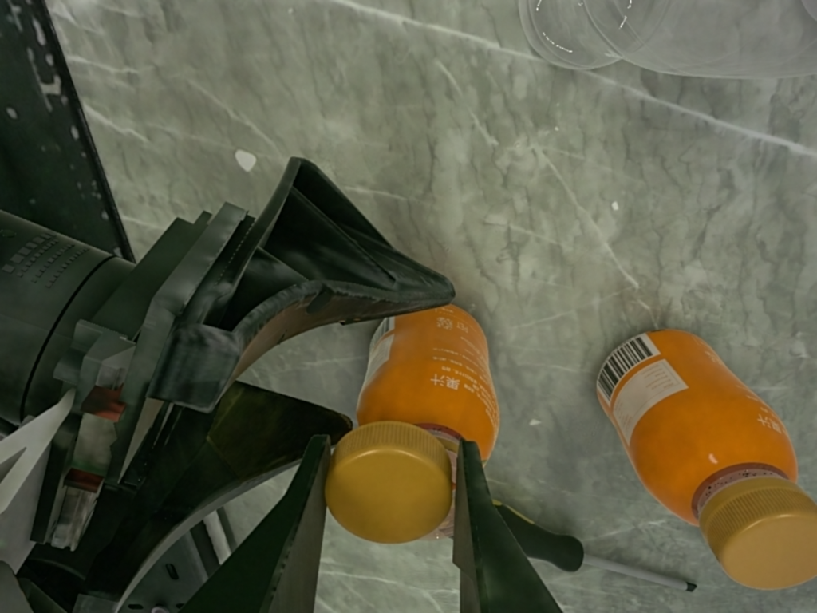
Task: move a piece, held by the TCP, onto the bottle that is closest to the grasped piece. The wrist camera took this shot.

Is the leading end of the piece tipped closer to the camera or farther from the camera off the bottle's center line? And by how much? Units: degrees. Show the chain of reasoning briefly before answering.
If it were straight, the piece would be seen about 43° from end-on
It's seen about 42° from end-on
Its back end leans 43 - 42 = 1° closer to the camera, so its leading end points farther from the camera
=> Farther, 1 deg

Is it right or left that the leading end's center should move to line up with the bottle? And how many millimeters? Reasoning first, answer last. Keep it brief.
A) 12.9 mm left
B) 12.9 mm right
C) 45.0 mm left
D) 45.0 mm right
Leading end at (390, 470), bottle at (425, 507)
Gap along the axis ≈ 6.2 mm
Pushed straight on, it lands at (392, 457)
Its miss has a component of 36.7 px left
Scale that way ≈ 2.85 px/mm
Offset = 36.7 / 2.85 = 12.9 mm
=> B

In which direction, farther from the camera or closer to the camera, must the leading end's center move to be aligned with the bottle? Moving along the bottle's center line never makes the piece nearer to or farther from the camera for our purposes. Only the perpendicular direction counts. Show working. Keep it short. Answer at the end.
Leading end at (390, 470), bottle at (425, 507)
Gap along the axis ≈ 6.2 mm
Pushed straight on, it lands at (392, 457)
Its miss has a component of 47.8 px closer to the camera
Scale that way ≈ 2.15 px/mm
Offset = 47.8 / 2.15 = 22.2 mm
=> Farther
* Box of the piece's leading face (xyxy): [330, 420, 452, 515]
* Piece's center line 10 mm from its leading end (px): (388, 493)
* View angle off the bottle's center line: 47 deg
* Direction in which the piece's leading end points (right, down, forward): [0.03, -0.41, 0.91]
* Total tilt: 1 deg
